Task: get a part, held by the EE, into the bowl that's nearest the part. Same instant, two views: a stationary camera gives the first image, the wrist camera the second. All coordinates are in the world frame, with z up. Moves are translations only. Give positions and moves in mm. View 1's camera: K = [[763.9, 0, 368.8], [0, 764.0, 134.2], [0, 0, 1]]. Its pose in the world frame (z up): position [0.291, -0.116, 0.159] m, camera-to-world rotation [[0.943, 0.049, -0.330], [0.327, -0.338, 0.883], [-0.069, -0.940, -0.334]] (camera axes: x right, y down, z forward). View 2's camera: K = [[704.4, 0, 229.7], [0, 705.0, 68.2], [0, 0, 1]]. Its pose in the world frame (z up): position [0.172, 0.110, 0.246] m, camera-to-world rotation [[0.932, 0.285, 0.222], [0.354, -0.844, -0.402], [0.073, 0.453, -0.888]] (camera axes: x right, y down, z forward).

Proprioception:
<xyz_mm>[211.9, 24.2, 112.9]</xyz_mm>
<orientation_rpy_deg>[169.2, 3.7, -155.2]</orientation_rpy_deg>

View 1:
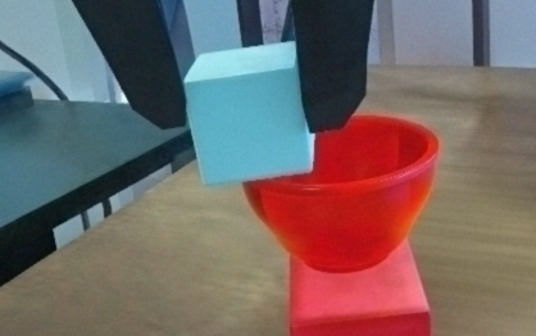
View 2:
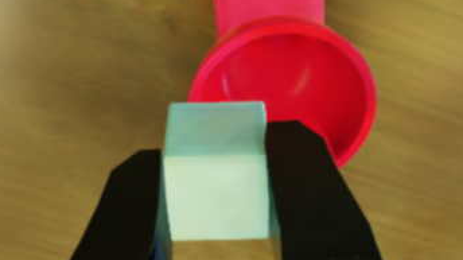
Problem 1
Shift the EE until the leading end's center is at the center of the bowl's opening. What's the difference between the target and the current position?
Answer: [12.6, 12.6, -0.9]
